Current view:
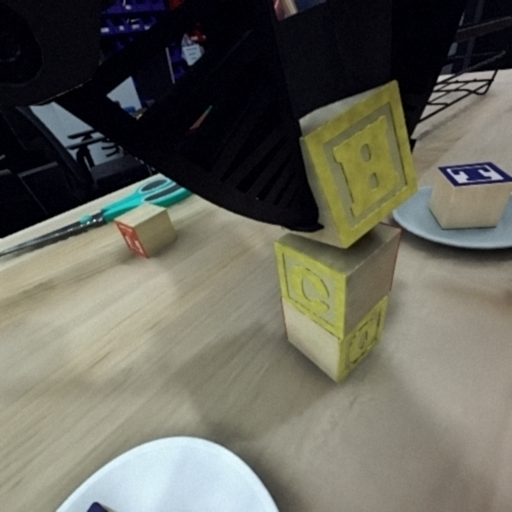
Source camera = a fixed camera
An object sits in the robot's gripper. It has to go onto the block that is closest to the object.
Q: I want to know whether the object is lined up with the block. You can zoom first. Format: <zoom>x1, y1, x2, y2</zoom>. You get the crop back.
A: <zoom>230, 100, 480, 350</zoom>
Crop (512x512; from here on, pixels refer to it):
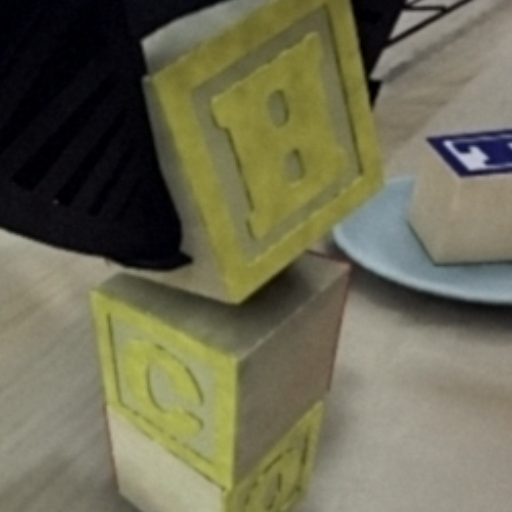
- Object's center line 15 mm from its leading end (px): (199, 141)
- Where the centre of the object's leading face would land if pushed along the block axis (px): (229, 276)
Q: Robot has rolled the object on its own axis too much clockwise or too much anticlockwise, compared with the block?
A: clockwise
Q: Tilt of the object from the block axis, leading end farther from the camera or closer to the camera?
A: Closer
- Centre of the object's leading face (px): (231, 231)
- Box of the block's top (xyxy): [91, 217, 351, 359]
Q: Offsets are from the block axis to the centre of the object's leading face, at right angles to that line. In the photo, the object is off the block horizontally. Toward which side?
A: The right side
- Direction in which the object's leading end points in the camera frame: [0.44, 0.79, 0.44]
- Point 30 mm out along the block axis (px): (219, 83)
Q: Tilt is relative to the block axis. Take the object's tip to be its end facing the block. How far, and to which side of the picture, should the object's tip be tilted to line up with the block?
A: 18° to the left
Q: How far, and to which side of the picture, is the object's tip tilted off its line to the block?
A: 18° to the right
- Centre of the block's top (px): (216, 275)
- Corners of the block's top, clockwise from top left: (91, 288), (203, 217), (351, 262), (236, 359)
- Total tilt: 18°
